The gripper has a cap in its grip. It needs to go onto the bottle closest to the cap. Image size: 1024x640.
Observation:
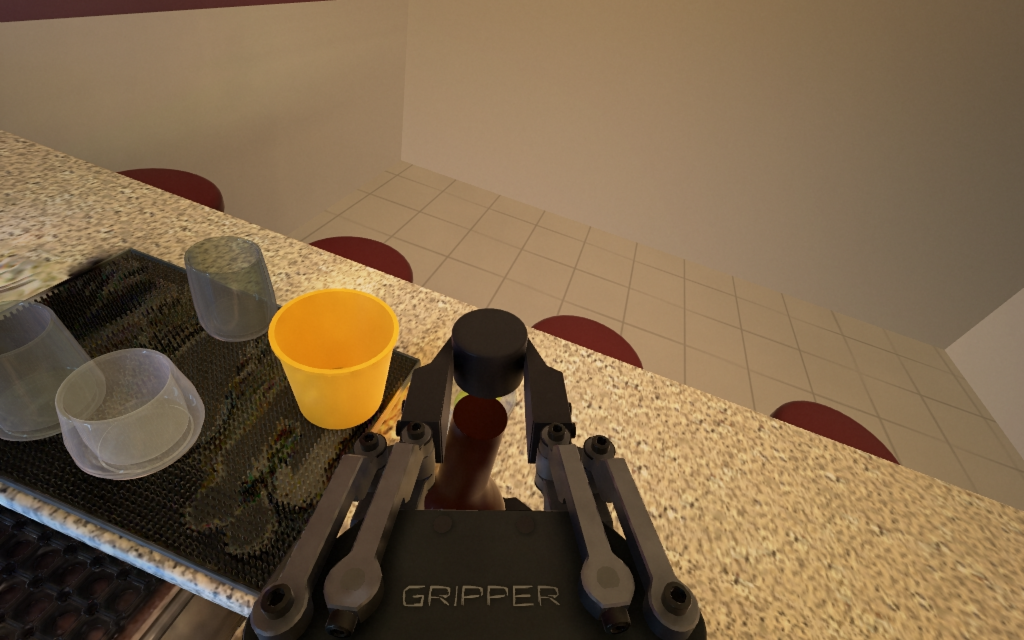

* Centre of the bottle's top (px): [480, 414]
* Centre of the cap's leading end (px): [488, 371]
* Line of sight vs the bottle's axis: 36°
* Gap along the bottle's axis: 37.3 mm
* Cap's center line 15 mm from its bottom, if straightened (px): [495, 348]

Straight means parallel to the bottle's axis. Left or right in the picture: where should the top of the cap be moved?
Right

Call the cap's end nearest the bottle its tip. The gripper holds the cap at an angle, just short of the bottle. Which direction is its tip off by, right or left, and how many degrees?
Right, 10 degrees

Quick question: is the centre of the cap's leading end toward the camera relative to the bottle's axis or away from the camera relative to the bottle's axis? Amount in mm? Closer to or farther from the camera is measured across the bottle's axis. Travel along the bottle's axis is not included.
Toward, 4.3 mm

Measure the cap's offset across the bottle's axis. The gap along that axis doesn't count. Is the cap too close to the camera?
Yes.
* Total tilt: 10°
